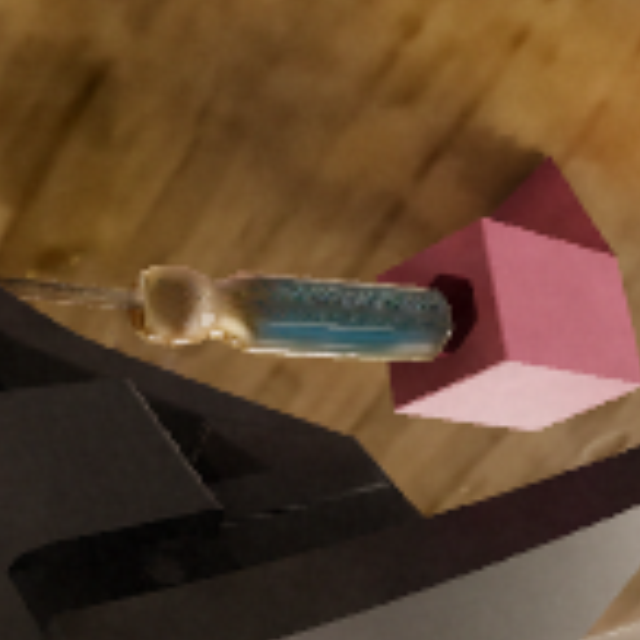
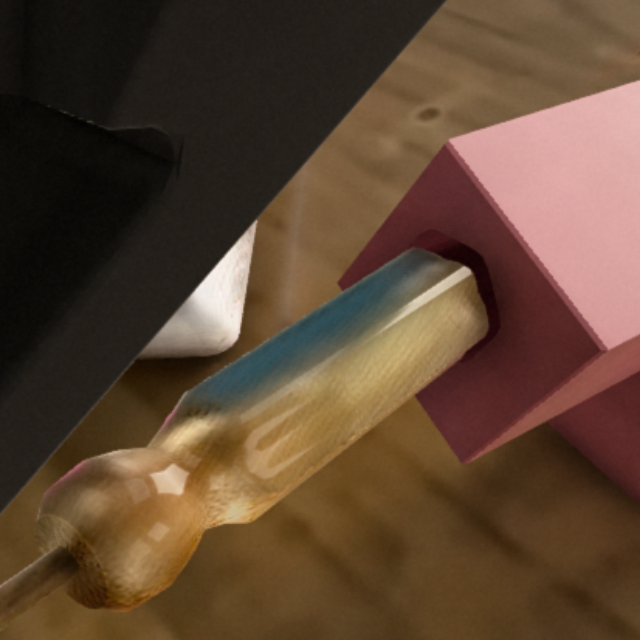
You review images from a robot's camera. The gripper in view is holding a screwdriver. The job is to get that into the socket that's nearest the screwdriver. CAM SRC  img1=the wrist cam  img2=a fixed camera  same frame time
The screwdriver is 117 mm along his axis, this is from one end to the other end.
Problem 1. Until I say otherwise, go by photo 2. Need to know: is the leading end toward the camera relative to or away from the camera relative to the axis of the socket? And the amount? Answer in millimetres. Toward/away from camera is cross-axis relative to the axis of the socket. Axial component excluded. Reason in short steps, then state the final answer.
Photo 2: leading end at (448,294), socket at (444,296)
Photo 1: leading end at (438,324), socket at (445,314)
Let g be the gap along the axis, d the offset away from photo 2's camera, and s the offset downward in photo 2
s ≈ -0.1 mm
In photo 2 it looks -0.4 mm out along the axis: 0.72 g + 0.7 d = -0.4
In photo 1 it looks 2.1 mm across the axis (down is positive): -0.98 d + 0.21 s = 2.1
Solving: g = 1.5 mm, d = -2.2 mm
Answer: toward, 2.2 mm
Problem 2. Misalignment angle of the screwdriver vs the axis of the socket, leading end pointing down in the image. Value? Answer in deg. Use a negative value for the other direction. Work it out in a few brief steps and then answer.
Leading end at (448,294)
50 mm back along its center line: (123,525)
If it were straight, that would be at (60,455)
The difference has a component of 87.0 px down in the image
At about 11.65 px/mm, that's 87.0 / 11.65 = 7.5 mm
Its tail end leans asin(7.5 / 50) = 9° that way, so its leading end points up in the image
Answer: -9
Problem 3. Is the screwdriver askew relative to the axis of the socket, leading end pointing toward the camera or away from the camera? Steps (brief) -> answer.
If it were straight, the screwdriver would be seen about 46° from end-on
It's seen about 41° from end-on
Its tail end leans 46 - 41 = 5° toward the camera, so its leading end points away from the camera
Answer: away
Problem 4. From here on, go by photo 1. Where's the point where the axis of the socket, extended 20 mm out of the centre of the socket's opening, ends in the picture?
(360,295)
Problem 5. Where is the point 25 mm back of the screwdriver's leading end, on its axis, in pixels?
(315,317)
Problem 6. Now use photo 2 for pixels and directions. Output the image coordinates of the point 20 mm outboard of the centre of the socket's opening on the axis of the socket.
(313,351)
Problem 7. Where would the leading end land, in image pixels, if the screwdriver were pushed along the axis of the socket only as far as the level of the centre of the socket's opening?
(457,290)
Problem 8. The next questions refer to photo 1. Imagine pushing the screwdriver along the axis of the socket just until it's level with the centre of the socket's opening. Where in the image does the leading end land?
(444,326)
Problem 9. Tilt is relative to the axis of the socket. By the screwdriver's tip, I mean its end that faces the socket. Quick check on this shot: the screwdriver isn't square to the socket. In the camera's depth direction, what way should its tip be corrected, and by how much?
Away from the camera, 7°
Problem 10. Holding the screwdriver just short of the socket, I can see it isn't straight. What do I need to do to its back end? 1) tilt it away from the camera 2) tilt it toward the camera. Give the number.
2
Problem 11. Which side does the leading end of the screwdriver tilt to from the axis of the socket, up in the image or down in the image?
up
